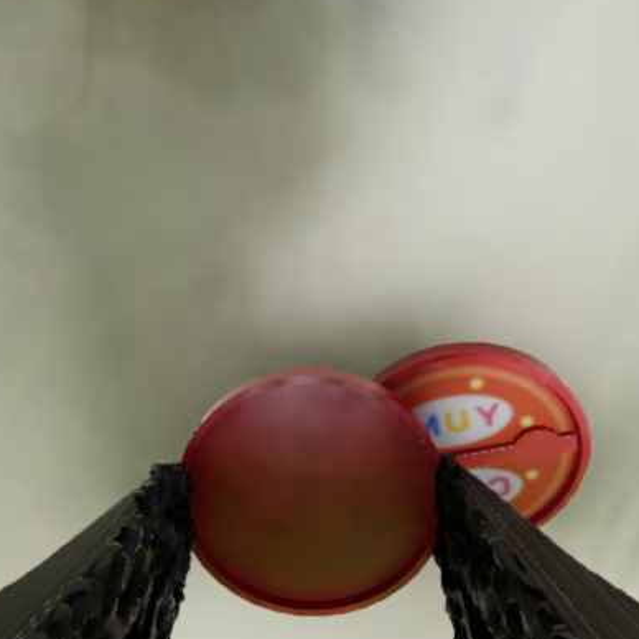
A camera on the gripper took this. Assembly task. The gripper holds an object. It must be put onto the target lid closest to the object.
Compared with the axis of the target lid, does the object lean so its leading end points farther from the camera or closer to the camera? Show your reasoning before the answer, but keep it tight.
If it were straight, the object would be seen about 45° from end-on
It's seen about 36° from end-on
Its rear end leans 45 - 36 = 9° closer to the camera, so its leading end points farther from the camera
=> Farther
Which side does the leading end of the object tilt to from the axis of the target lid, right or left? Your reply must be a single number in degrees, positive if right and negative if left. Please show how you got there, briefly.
Leading end at [312, 487]
10 mm back along its center line: [310, 524]
If it were straight, that would be at [309, 531]
The difference has a component of 2.1 px right
At about 5.73 px/mm, that's 2.1 / 5.73 = 0.4 mm
Its rear end leans asin(0.4 / 10) = 2° that way, so its leading end points left
=> -2
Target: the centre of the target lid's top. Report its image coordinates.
[464, 462]
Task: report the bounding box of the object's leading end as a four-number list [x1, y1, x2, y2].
[183, 365, 442, 597]
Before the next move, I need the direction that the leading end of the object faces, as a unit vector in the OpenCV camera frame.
[0.02, -0.20, 0.98]
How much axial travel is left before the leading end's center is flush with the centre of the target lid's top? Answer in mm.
6.2 mm
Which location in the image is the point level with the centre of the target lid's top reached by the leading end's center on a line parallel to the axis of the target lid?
[313, 464]
